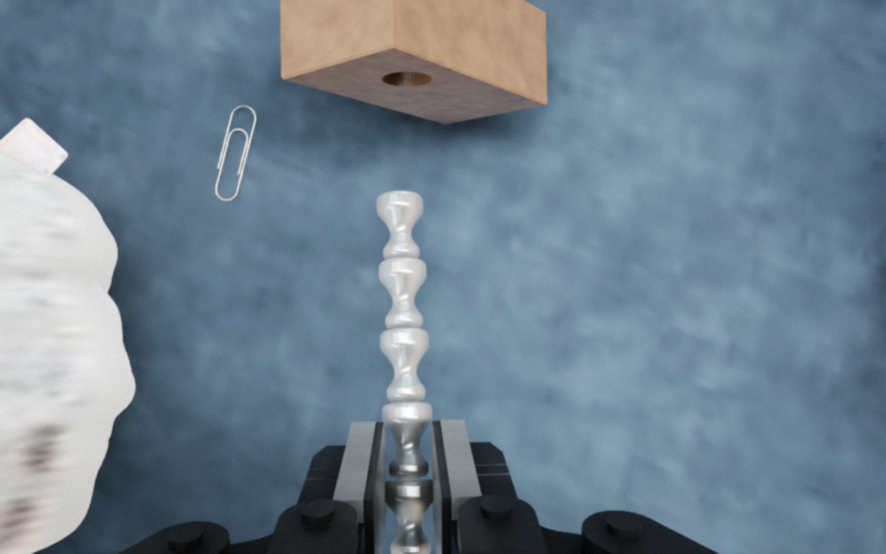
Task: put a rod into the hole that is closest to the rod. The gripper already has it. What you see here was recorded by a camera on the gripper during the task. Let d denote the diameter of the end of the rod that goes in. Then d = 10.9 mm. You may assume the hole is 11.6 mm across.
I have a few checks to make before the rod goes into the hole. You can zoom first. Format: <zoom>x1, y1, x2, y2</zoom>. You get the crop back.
<zoom>190, 20, 570, 400</zoom>
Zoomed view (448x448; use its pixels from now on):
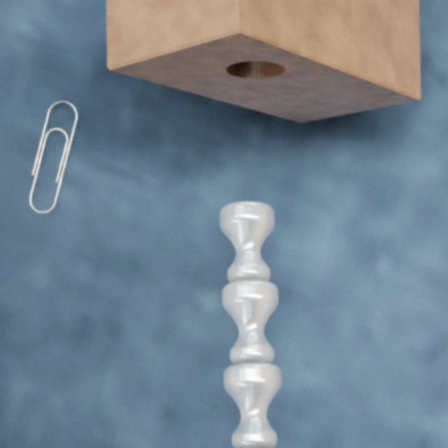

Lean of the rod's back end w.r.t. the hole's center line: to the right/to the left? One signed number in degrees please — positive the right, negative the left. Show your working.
Leading end at [246, 209]
30 mm back along its center line: [251, 356]
If it were straight, that would be at [249, 359]
The difference has a component of 2.5 px to the right
At about 5.14 px/mm, that's 2.5 / 5.14 = 0.5 mm
Its back end leans asin(0.5 / 30) = 1° that way, so its leading end points to the left
Answer: +1

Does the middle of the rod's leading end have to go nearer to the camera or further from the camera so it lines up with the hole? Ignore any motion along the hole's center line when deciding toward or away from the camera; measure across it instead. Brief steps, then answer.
Leading end at [246, 209], hole at [255, 70]
Gap along the axis ≈ 26.6 mm
Pushed straight in, it lands at [245, 76]
Its miss has a component of 6.5 px further from the camera
Scale that way ≈ 1.44 px/mm
Offset = 6.5 / 1.44 = 4.5 mm
Answer: nearer

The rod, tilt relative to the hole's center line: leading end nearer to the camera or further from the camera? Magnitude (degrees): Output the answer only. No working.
further, 14°

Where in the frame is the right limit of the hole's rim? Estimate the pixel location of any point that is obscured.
[285, 70]

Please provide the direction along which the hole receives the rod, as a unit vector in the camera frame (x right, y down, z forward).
[-0.02, -1.00, 0.02]

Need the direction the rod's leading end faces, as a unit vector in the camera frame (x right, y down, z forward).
[-0.04, -0.97, 0.25]

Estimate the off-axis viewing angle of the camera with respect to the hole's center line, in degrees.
74°
